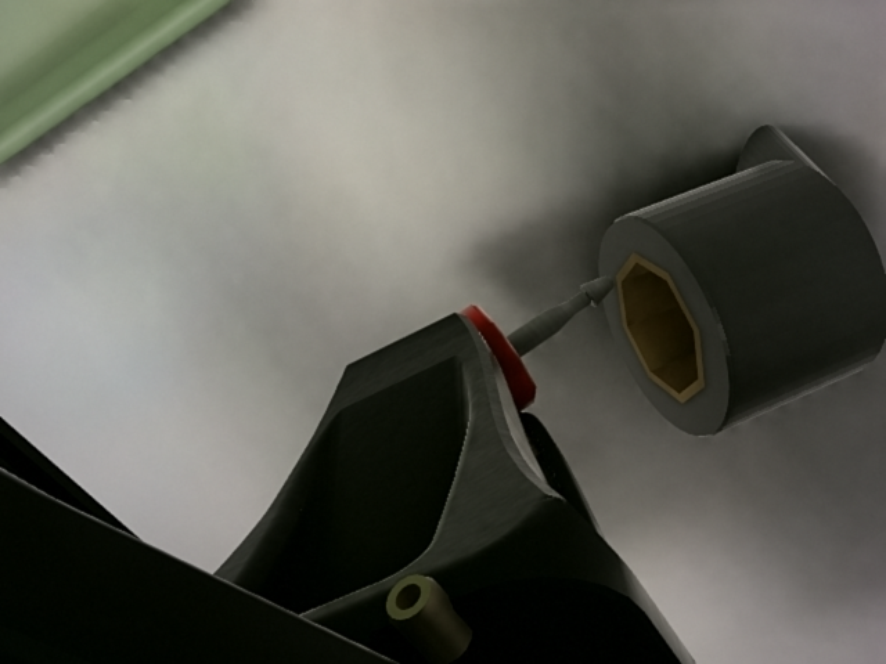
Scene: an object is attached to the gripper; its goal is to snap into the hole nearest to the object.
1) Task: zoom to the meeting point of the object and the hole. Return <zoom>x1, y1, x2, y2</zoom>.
<zoom>350, 60, 820, 530</zoom>
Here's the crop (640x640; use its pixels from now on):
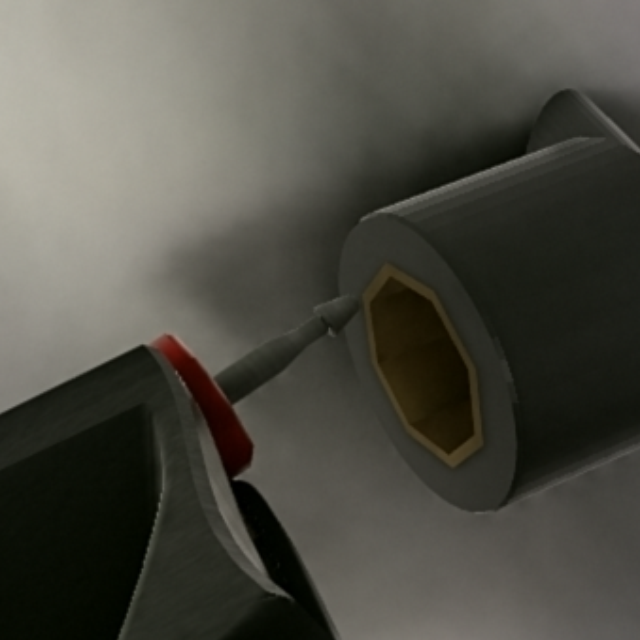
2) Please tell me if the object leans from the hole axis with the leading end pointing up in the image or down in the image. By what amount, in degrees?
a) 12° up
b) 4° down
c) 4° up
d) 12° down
a
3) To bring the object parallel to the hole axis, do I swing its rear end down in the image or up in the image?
up
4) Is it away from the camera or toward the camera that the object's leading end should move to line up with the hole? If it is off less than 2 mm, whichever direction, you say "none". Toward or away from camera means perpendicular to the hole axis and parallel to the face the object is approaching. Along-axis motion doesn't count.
away
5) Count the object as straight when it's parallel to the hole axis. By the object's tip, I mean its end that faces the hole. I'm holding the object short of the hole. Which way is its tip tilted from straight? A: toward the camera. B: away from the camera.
A
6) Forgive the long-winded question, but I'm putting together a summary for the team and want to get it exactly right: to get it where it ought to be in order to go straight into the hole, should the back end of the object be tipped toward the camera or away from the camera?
Toward
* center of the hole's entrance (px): [419, 366]
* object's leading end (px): [356, 300]
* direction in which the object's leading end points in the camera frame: [0.83, -0.56, 0.07]
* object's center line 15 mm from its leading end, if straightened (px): [239, 346]
